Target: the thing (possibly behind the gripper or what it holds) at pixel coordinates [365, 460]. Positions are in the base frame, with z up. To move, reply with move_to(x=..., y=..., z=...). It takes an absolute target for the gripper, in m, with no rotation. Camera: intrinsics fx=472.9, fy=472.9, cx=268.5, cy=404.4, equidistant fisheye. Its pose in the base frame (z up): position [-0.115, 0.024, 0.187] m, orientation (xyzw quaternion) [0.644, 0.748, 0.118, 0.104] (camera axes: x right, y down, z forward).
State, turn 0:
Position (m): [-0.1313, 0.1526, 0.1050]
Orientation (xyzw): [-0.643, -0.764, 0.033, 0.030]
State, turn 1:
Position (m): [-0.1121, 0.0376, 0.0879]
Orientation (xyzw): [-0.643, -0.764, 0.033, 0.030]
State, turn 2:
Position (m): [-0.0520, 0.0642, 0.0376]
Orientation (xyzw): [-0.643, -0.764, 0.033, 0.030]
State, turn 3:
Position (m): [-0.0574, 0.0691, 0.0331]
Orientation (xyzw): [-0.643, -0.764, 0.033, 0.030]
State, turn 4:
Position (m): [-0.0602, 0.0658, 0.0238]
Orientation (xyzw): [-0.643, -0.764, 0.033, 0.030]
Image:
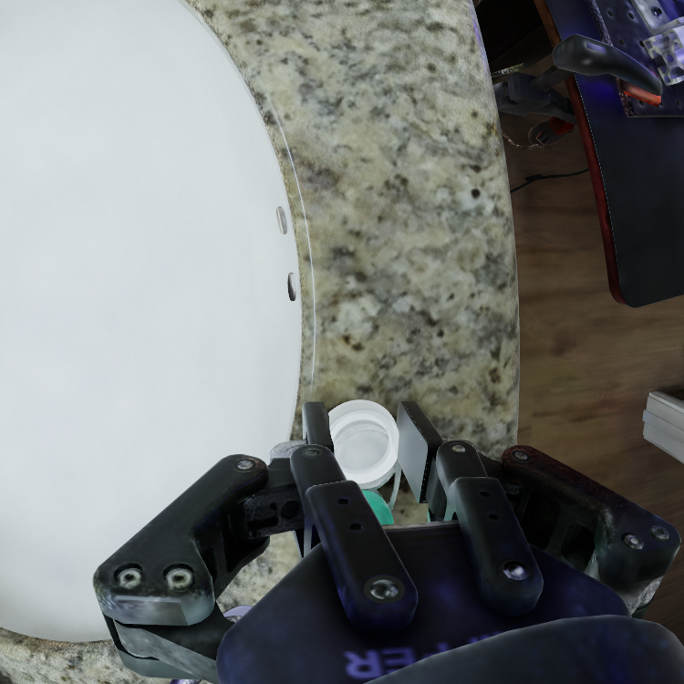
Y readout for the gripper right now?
0.0658 m
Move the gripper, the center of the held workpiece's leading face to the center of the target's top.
move_to(x=-0.0491, y=0.0730, z=0.0173)
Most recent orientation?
[-0.643, -0.764, 0.033, 0.030]
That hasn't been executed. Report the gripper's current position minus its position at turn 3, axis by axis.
[-0.0028, -0.0033, -0.0093]
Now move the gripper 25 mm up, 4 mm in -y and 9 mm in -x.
move_to(x=-0.0692, y=0.0618, z=0.0488)
